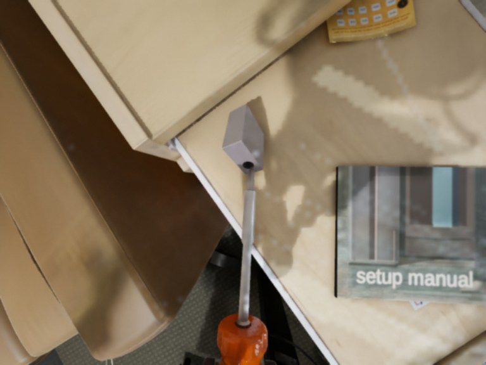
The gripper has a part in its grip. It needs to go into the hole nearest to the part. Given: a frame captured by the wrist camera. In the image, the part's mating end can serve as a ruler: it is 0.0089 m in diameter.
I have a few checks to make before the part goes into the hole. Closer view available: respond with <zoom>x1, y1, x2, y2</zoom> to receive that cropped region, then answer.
<zoom>210, 120, 310, 220</zoom>
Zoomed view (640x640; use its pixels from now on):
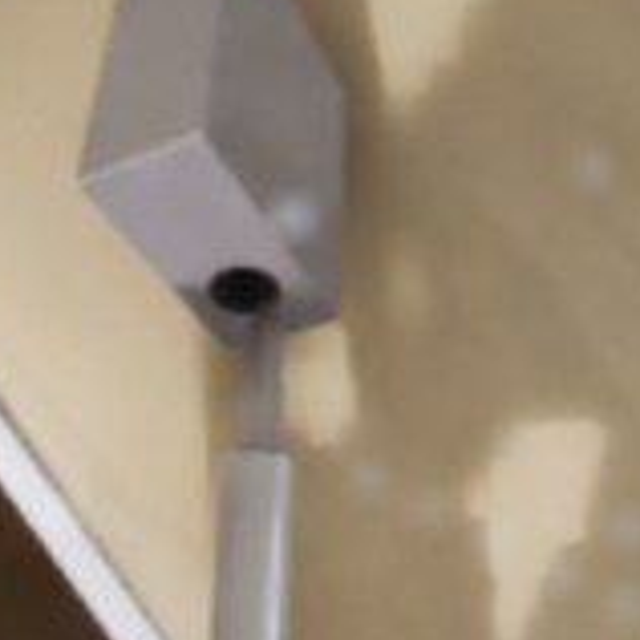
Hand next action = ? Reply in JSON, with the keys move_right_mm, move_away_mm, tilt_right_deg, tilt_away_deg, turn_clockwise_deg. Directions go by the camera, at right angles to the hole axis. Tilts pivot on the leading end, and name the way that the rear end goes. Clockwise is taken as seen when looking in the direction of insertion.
{"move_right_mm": -2.9, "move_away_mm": -0.3, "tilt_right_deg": -1, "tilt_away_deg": -12, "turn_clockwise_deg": 0}
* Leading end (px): [265, 303]
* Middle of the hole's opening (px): [244, 291]
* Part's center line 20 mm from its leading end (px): [258, 446]
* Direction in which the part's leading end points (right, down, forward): [0.07, -0.94, 0.34]
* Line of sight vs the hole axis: 51°
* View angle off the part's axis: 64°
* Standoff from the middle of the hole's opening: 1.5 mm
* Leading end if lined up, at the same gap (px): [244, 299]
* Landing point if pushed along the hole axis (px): [266, 294]
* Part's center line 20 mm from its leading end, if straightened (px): [257, 432]
